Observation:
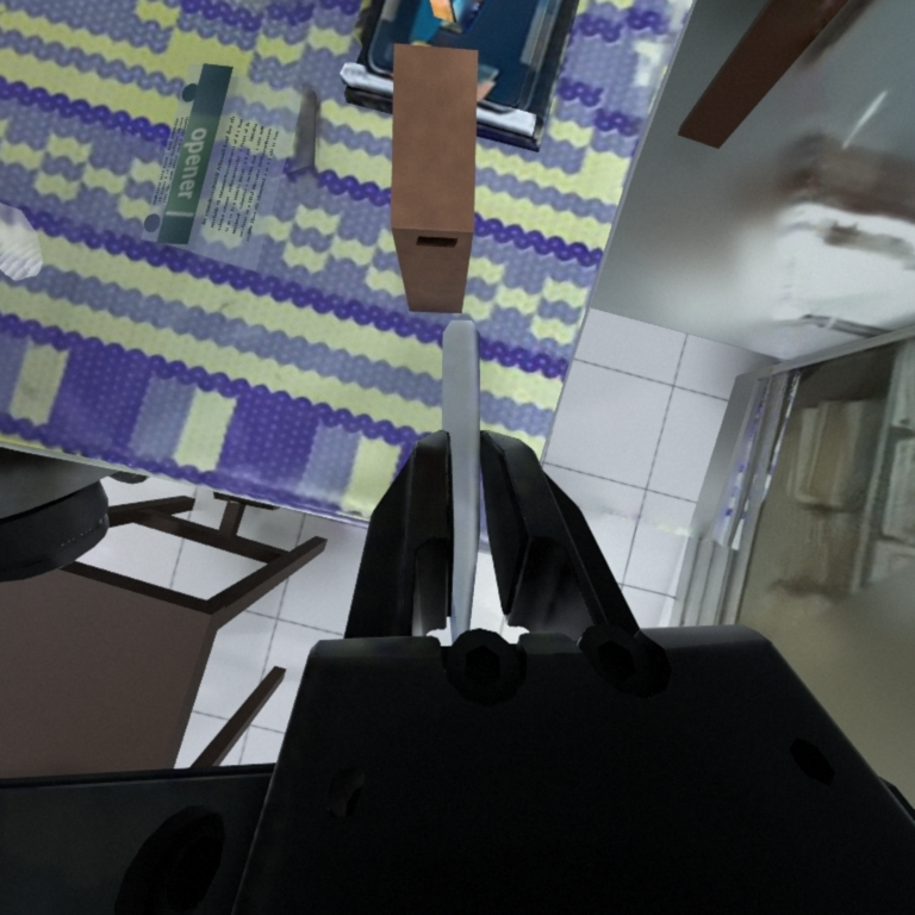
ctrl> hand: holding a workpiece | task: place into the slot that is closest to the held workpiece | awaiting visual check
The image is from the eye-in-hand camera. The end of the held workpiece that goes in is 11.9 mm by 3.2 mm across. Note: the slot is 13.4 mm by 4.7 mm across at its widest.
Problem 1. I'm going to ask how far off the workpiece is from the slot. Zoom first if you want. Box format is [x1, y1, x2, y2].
[220, 80, 650, 510]
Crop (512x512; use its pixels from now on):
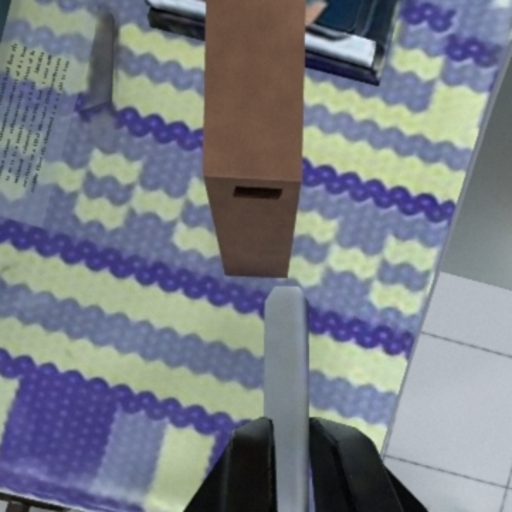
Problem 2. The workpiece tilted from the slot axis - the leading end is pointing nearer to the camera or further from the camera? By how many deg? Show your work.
If it were straight, the workpiece would be seen about 67° from end-on
It's seen about 77° from end-on
Its rear end leans 77 - 67 = 10° further from the camera, so its leading end points nearer to the camera
So: nearer, 10°
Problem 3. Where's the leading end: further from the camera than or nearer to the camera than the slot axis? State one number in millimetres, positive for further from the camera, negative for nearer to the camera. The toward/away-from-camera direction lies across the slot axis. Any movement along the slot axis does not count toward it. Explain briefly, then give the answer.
Leading end at x=286, y=286, slot at x=257, y=193
Gap along the axis ≈ 29.1 mm
Pushed straight in, it lands at x=289, y=168
Its miss has a component of 25.7 px nearer to the camera
Scale that way ≈ 2.66 px/mm
Offset = 25.7 / 2.66 = 9.7 mm
So: -9.7
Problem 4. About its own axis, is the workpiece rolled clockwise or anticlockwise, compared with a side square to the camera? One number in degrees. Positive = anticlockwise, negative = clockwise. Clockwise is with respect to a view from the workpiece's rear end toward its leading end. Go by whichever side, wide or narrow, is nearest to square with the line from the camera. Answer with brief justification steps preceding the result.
Across its leading end, its midline runs from x=270, y=286 to x=302, y=287
Square to the camera, that would run from x=270, y=286 to x=302, y=286
So it's rolled about 1° clockwise
So: -1
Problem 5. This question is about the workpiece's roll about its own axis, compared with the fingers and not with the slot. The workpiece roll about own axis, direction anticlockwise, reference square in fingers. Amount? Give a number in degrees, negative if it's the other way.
3
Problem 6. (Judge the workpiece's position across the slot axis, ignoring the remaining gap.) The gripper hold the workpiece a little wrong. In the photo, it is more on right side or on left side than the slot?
Right side
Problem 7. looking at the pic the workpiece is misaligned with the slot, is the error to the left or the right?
to the right
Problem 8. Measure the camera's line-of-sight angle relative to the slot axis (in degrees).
57°
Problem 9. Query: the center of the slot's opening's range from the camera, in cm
12.6 cm
